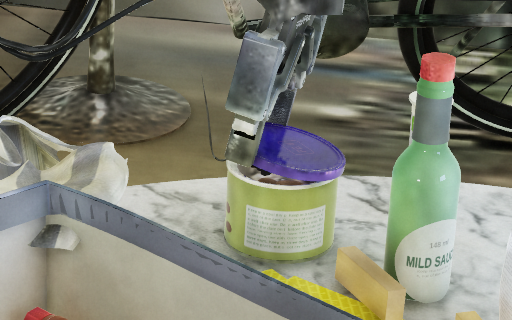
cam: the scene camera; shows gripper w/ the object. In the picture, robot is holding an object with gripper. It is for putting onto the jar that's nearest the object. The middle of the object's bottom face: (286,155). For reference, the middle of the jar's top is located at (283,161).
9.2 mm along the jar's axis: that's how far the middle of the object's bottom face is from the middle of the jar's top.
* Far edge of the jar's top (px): (285,139)
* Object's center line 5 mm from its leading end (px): (288,149)
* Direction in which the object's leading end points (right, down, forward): [-0.25, 0.90, 0.36]
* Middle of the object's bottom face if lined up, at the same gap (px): (284,150)
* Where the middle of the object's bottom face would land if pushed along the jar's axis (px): (286,166)
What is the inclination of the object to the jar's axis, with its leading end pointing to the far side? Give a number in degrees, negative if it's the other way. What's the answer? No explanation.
-2
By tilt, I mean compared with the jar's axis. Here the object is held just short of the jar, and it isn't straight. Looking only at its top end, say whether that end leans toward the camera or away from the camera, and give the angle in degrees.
Away from the camera, 2°
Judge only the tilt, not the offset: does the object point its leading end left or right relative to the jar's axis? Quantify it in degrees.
12° left
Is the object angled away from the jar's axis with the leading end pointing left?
Yes
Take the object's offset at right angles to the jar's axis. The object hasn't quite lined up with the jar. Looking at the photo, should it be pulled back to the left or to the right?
It should be pulled back to the left.
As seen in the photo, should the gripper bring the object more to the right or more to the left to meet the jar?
It should bring it more to the left.
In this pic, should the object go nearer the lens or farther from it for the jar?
Farther
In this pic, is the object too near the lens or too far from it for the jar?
Too near
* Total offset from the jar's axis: 8.7 mm
